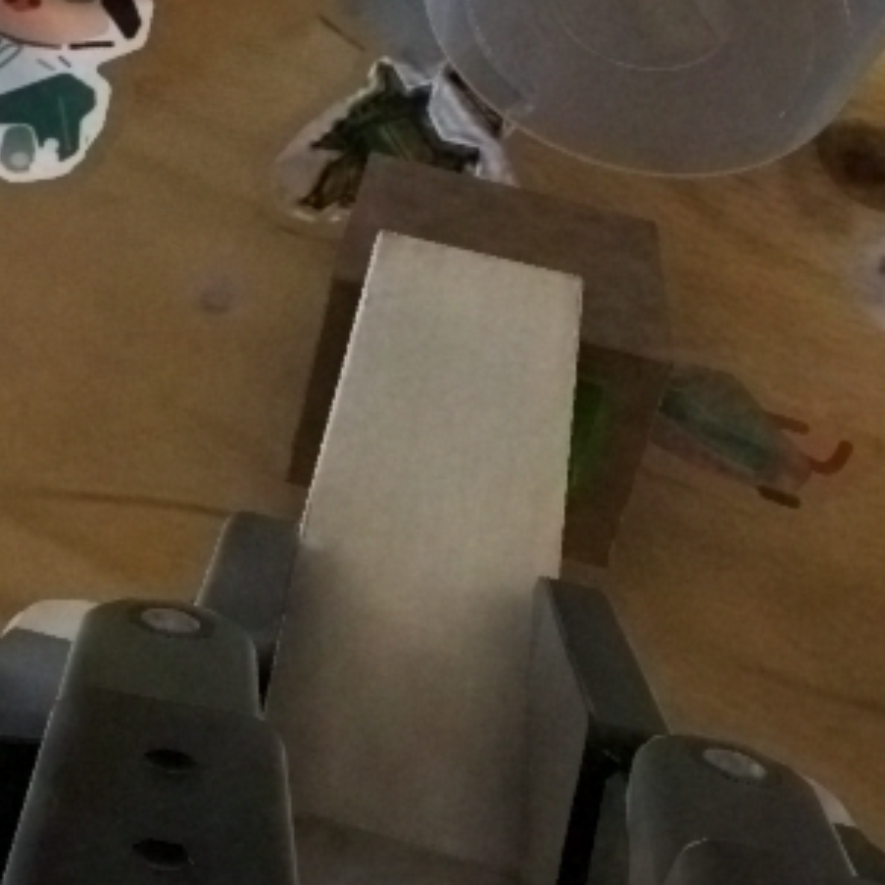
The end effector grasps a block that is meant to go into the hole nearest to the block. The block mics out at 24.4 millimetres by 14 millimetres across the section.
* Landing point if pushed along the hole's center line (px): [471, 279]
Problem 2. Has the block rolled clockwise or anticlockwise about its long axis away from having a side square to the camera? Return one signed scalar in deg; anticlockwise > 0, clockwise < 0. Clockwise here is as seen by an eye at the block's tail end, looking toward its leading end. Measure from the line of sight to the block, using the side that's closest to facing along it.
-3
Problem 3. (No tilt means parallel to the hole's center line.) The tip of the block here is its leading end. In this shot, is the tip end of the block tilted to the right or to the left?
It's tilted to the right.
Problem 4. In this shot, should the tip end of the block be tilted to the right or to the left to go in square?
It should be tilted to the left.
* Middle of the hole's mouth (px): [485, 413]
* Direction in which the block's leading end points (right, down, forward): [0.22, -0.53, 0.82]
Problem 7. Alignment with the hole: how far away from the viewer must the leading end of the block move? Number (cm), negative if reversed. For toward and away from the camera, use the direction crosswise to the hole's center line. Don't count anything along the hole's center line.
1.8
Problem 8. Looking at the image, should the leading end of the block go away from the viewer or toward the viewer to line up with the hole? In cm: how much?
Away, 1.8 cm
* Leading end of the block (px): [469, 295]
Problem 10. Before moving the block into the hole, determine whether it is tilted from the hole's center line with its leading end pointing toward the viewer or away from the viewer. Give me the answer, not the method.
Toward
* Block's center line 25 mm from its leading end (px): [443, 443]
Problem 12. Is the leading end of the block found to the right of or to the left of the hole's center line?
Left
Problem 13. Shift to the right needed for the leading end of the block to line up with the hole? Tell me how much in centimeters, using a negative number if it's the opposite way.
0.3
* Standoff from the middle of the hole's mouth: 0.5 cm
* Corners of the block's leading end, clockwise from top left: [379, 226], [584, 275], [557, 363], [360, 315]
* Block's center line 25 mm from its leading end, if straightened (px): [456, 400]
